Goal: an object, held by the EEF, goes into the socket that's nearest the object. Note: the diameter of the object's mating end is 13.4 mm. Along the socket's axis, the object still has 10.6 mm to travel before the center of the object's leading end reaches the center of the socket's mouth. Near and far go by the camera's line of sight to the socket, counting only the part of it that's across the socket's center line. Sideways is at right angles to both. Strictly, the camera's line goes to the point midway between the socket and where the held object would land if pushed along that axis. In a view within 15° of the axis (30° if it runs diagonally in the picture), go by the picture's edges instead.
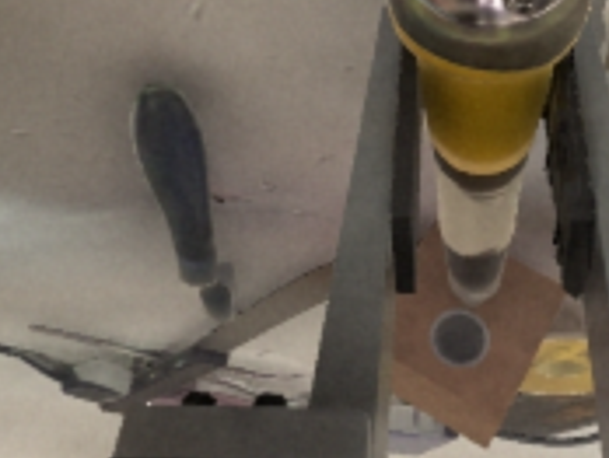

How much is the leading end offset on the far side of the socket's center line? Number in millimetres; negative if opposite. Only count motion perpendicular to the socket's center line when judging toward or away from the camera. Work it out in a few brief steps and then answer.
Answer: Leading end at [473, 296], socket at [459, 338]
Gap along the axis ≈ 10.6 mm
Pushed straight in, it lands at [468, 310]
Its miss has a component of 28.7 px farther from the camera
Scale that way ≈ 3.37 px/mm
Offset = 28.7 / 3.37 = 8.5 mm
=> 8.5
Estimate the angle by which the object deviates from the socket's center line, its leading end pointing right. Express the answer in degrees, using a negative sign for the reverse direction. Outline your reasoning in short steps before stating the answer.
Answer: Leading end at [473, 296]
50 mm back along its center line: [477, 213]
If it were straight, that would be at [502, 213]
The difference has a component of 23.2 px left
At about 4.47 px/mm, that's 23.2 / 4.47 = 5.2 mm
Its rear end leans asin(5.2 / 50) = 6° that way, so its leading end points right
=> 6
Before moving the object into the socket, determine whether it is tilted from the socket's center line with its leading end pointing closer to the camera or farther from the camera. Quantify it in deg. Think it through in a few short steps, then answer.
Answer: Leading end at [473, 296]
50 mm back along its center line: [477, 213]
If it were straight, that would be at [502, 213]
The difference has a component of 8.4 px closer to the camera
At about 3.89 px/mm, that's 8.4 / 3.89 = 2.2 mm
Its rear end leans asin(2.2 / 50) = 3° that way, so its leading end points farther from the camera
=> Farther, 3°
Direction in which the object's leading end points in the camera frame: [0.05, 0.54, 0.84]
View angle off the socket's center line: 21°
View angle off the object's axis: 22°
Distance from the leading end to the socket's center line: 8.5 mm
